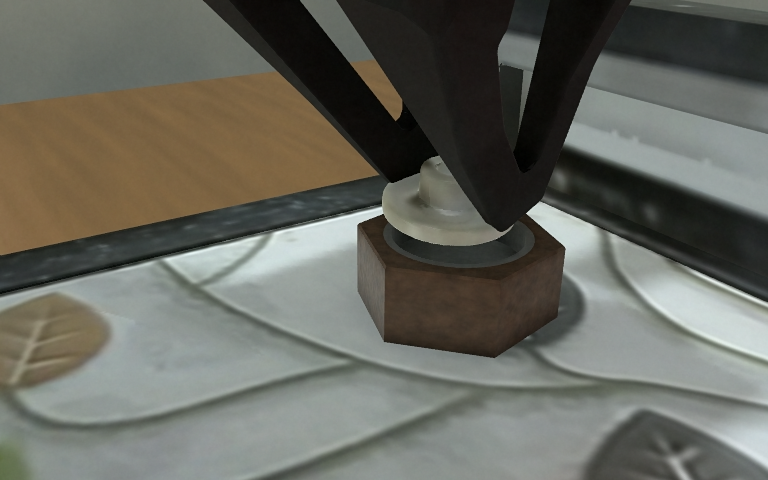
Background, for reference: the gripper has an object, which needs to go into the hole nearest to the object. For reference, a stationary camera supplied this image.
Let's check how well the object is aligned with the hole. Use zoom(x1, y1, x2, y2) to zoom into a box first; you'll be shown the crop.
zoom(350, 80, 660, 390)
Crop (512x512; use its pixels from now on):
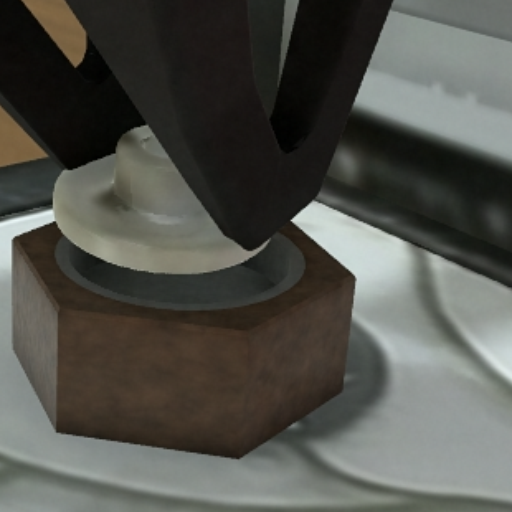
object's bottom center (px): (162, 219)
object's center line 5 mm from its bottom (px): (165, 186)
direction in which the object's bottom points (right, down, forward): [-0.04, 0.85, 0.53]
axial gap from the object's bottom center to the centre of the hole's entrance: 6.8 mm
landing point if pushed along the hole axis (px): (160, 264)
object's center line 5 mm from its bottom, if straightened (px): (164, 184)
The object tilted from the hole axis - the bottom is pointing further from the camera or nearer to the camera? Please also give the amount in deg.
further, 7°
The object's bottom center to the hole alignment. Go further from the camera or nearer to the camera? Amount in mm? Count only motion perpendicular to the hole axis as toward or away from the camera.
further, 3.8 mm
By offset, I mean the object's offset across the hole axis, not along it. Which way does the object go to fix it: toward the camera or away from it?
Away from the camera, 3.8 mm.
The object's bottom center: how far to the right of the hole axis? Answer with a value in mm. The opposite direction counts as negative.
-2.5
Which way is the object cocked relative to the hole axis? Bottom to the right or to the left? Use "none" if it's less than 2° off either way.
left
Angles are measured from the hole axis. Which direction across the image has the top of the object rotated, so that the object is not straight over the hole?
Right
